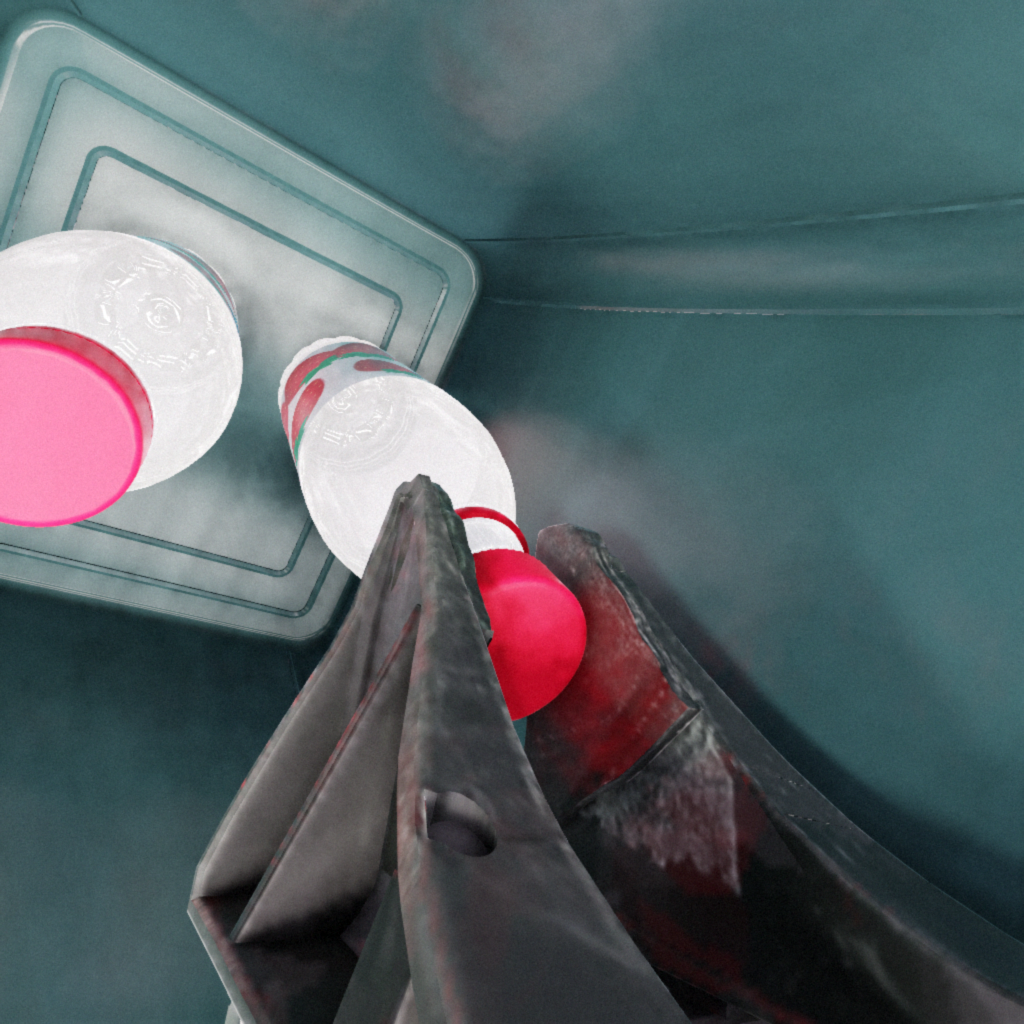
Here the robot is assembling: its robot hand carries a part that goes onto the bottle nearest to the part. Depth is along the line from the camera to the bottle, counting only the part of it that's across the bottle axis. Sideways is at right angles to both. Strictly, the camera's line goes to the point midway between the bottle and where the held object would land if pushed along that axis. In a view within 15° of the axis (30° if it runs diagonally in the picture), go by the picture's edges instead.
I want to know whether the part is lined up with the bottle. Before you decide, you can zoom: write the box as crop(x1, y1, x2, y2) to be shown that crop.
crop(300, 510, 570, 780)
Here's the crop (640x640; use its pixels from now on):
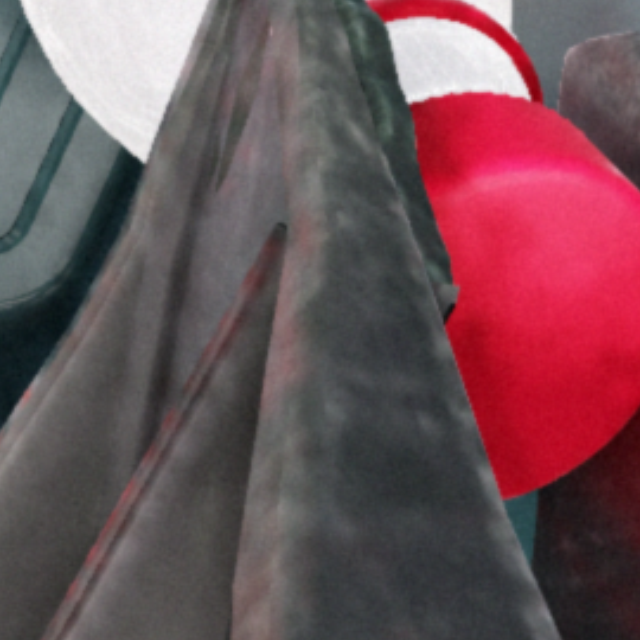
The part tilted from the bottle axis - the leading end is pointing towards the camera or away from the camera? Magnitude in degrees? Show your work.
If it were straight, the part would be seen about 36° from end-on
It's seen about 36° from end-on
Its tail end leans 36 - 36 = 0°
Answer: 0°
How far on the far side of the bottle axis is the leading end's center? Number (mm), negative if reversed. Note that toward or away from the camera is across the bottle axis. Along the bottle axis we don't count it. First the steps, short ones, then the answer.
Leading end at (449, 262), bottle at (446, 201)
Gap along the axis ≈ 15.3 mm
Pushed straight on, it lands at (393, 182)
Its miss has a component of 47.3 px towards the camera
Scale that way ≈ 8.82 px/mm
Offset = 47.3 / 8.82 = 5.4 mm
Answer: -5.4
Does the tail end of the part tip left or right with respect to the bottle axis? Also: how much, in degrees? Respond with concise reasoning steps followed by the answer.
Leading end at (449, 262)
10 mm back along its center line: (493, 321)
If it were straight, that would be at (492, 323)
The difference has a component of 2.5 px right
At about 12.68 px/mm, that's 2.5 / 12.68 = 0.2 mm
Its tail end leans asin(0.2 / 10) = 1° that way, so its leading end points left
Answer: right, 1°
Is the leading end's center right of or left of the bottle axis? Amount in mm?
left, 3.0 mm
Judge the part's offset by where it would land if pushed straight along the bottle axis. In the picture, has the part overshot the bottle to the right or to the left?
It has overshot to the left.
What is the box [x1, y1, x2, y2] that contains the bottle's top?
[320, 83, 564, 314]
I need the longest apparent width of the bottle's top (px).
260 px
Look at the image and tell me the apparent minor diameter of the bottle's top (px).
213 px
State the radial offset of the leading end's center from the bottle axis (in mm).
6.1 mm
